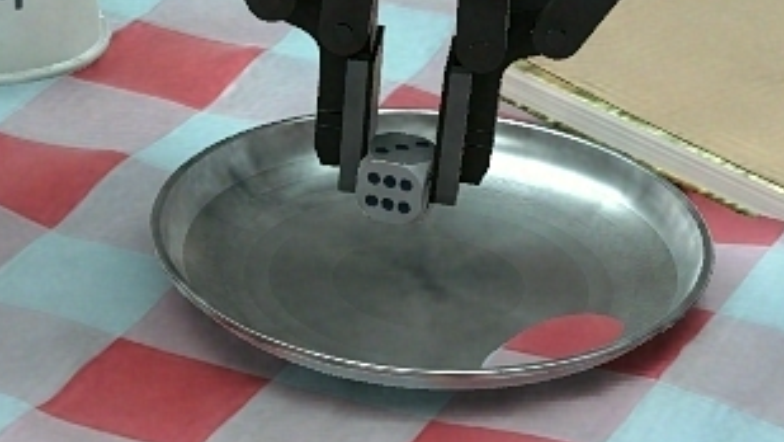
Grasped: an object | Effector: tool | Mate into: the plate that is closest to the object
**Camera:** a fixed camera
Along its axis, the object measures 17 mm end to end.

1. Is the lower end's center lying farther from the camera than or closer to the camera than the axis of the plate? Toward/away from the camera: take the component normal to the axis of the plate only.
farther
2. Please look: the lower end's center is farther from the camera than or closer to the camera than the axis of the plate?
farther
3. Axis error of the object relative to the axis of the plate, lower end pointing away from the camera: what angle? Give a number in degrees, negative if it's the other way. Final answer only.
1
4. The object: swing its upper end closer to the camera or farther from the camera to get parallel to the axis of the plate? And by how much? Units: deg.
1 degree farther
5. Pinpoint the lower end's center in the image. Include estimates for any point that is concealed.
(396, 208)
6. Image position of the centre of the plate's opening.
(433, 235)
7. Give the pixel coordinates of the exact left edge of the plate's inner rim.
(163, 216)
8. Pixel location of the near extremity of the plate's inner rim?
(424, 369)
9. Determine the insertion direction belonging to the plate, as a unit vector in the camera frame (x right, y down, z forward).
[-0.08, 0.87, 0.48]
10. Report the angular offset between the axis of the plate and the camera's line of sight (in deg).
62
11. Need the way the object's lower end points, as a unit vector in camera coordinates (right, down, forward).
[-0.11, 0.87, 0.49]
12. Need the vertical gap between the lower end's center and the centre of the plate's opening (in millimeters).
2.9
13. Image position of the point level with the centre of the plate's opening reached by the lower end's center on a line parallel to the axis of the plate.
(395, 219)
